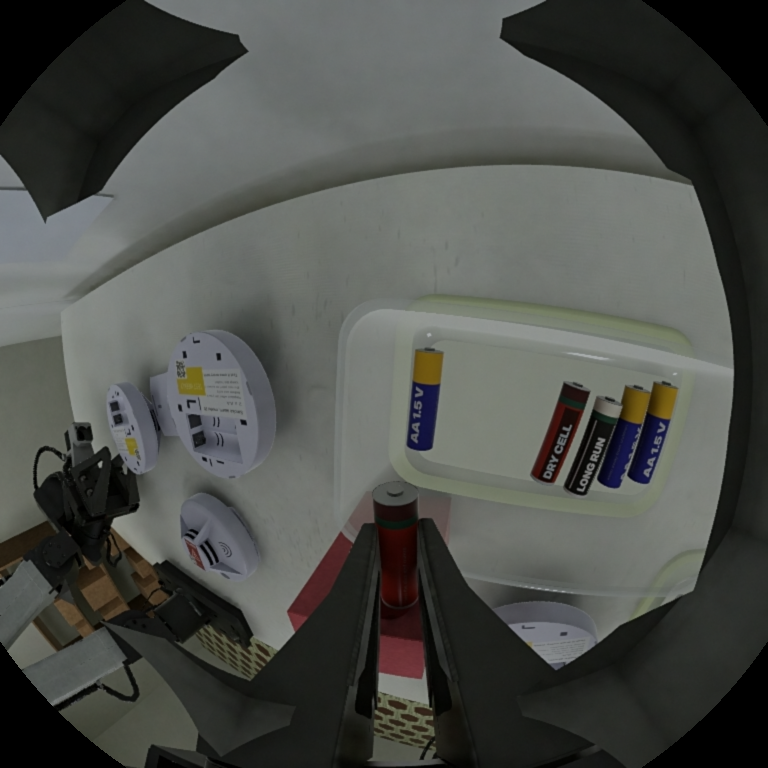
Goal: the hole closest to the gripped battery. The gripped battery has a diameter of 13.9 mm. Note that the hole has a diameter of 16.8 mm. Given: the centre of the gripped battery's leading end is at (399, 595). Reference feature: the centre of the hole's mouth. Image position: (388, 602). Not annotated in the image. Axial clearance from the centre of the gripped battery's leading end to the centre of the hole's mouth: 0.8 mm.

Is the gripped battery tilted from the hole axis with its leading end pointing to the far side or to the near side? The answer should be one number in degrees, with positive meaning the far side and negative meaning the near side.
+1.3

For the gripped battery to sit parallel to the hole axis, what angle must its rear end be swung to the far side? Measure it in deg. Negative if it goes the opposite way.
+1.3

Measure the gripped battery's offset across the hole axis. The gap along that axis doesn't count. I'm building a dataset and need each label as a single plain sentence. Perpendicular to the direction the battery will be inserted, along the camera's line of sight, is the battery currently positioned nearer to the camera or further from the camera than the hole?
It is positioned further from the camera.

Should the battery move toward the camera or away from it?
toward
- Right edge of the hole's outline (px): (411, 601)
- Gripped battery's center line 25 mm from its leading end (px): (398, 550)
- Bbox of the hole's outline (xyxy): [366, 587, 411, 619]
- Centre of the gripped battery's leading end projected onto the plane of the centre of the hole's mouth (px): (400, 597)
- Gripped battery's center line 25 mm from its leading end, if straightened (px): (398, 549)
